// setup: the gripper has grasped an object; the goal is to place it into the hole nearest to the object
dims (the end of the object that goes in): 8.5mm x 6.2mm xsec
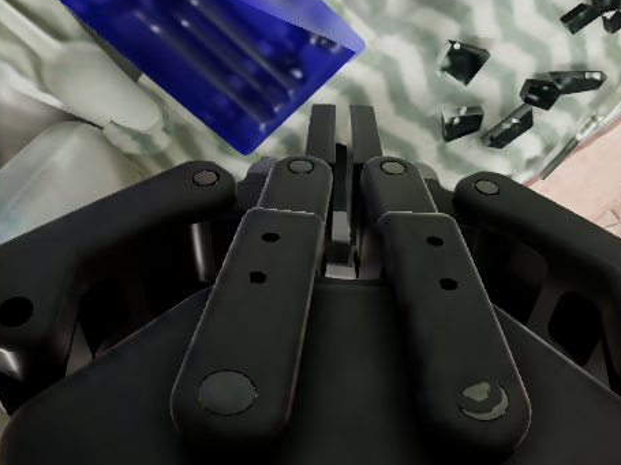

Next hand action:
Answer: Roll the object 26° anticlockwise, as seen from its tail end. Then slide it straight in.
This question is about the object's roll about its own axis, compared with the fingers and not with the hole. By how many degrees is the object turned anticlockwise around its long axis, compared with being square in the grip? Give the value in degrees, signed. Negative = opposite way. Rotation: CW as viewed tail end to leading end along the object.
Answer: -28
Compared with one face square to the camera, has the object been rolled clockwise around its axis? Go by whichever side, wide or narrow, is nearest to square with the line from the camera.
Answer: Yes
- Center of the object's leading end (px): (339, 208)
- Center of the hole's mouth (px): (333, 252)
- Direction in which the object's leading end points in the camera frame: [-0.09, 0.82, 0.56]
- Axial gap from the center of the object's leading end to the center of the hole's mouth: 19 mm
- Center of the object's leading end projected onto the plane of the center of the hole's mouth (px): (334, 252)
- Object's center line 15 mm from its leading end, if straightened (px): (345, 168)
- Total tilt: 1°
